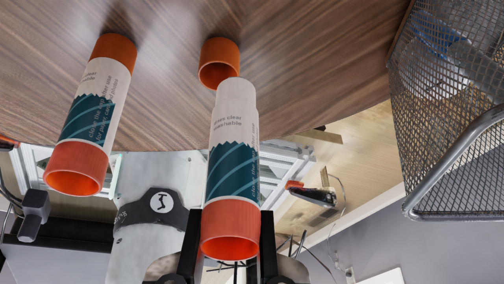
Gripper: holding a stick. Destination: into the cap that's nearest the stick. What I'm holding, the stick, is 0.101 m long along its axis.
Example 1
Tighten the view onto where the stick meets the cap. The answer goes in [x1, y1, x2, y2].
[120, 0, 370, 250]
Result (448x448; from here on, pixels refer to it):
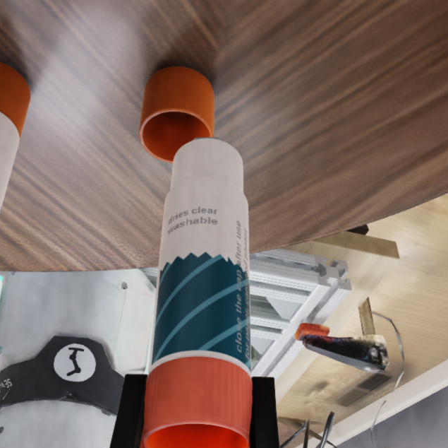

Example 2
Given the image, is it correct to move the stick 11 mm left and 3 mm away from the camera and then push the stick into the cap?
Not yet. Swing the stick's rear end 4° away from the camera, pivoting on its leading end. Then make that move, and guide it straight in.
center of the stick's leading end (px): (208, 157)
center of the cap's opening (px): (176, 137)
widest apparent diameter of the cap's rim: 69 px
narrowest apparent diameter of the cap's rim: 50 px
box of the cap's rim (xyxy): [142, 111, 210, 161]
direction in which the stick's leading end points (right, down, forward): [0.00, -0.77, 0.64]
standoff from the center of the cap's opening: 12 mm
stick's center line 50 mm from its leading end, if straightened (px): (205, 281)
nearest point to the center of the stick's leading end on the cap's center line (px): (174, 163)
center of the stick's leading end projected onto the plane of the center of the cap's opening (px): (209, 132)
